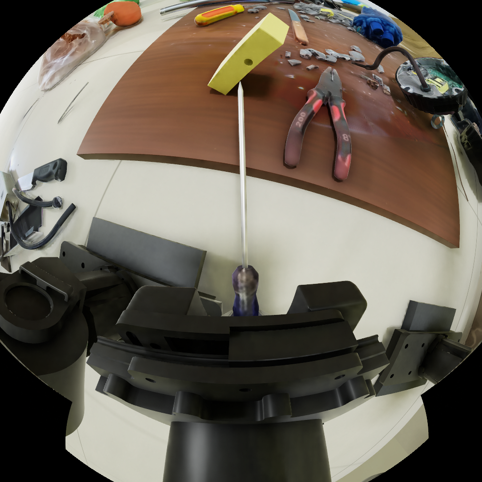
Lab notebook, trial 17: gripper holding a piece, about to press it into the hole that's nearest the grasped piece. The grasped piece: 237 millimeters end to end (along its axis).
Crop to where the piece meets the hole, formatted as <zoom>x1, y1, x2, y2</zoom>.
<zoom>190, 20, 290, 120</zoom>
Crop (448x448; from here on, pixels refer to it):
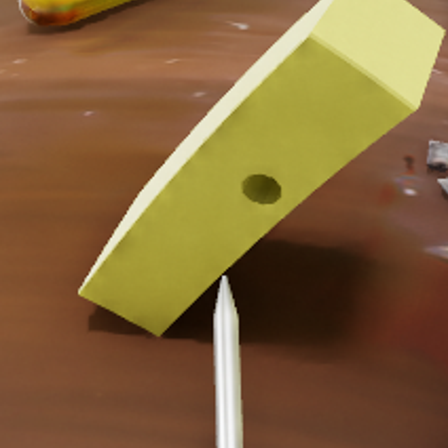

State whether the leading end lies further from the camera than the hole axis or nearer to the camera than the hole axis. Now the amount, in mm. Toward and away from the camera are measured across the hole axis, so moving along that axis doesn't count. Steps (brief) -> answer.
Leading end at [224, 276], hole at [261, 189]
Gap along the axis ≈ 31.5 mm
Pushed straight in, it lands at [264, 195]
Its miss has a component of 5.0 px further from the camera
Scale that way ≈ 3.58 px/mm
Offset = 5.0 / 3.58 = 1.4 mm
Final answer: Further, 1.4 mm

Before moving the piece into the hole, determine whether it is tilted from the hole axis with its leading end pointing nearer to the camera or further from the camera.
Nearer
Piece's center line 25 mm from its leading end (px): [227, 381]
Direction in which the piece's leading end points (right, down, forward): [-0.03, -0.98, -0.19]
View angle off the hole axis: 35 degrees
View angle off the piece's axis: 52 degrees
